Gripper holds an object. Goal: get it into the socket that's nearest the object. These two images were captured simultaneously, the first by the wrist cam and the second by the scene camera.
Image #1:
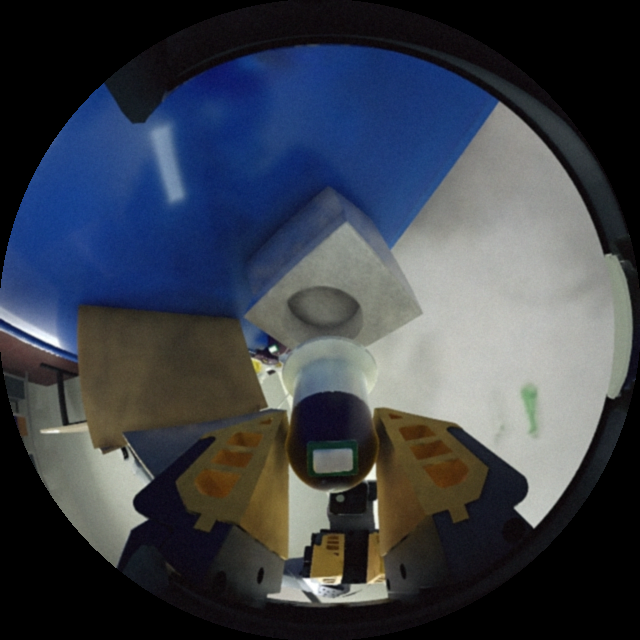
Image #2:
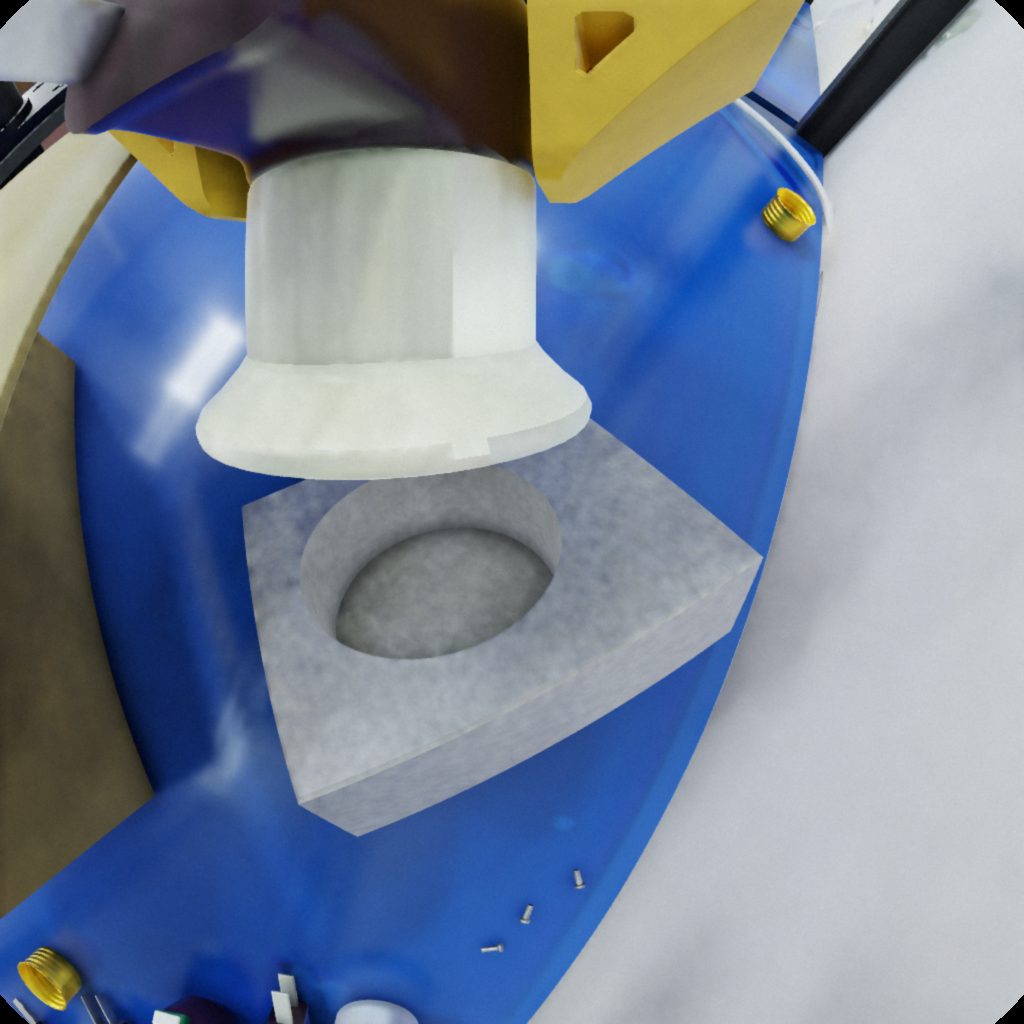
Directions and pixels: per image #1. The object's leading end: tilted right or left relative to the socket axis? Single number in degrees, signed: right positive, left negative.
-2.1
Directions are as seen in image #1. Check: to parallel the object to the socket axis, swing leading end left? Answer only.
No
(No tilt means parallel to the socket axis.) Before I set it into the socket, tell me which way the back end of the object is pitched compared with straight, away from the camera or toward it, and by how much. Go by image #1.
Toward the camera by 16.0°
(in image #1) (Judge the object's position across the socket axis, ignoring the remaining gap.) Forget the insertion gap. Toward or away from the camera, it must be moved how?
Toward the camera
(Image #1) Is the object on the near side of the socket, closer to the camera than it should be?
No
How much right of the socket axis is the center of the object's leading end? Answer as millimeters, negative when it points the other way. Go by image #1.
+6
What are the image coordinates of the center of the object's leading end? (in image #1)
[329, 376]
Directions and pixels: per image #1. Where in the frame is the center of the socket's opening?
[321, 321]
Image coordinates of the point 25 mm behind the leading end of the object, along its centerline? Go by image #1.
[331, 413]
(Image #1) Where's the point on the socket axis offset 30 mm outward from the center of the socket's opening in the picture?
[318, 361]
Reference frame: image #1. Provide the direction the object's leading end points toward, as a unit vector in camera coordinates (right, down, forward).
[0.01, -0.43, 0.90]
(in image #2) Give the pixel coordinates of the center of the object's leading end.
[393, 404]
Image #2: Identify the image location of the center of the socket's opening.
[425, 541]
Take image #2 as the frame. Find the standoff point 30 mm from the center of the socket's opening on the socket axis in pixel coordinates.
[387, 397]
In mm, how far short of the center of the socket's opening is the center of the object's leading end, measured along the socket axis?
34 mm
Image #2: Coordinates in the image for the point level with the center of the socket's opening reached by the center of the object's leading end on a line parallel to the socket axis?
[439, 577]
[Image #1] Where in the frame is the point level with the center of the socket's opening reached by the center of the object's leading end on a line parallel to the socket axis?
[331, 330]
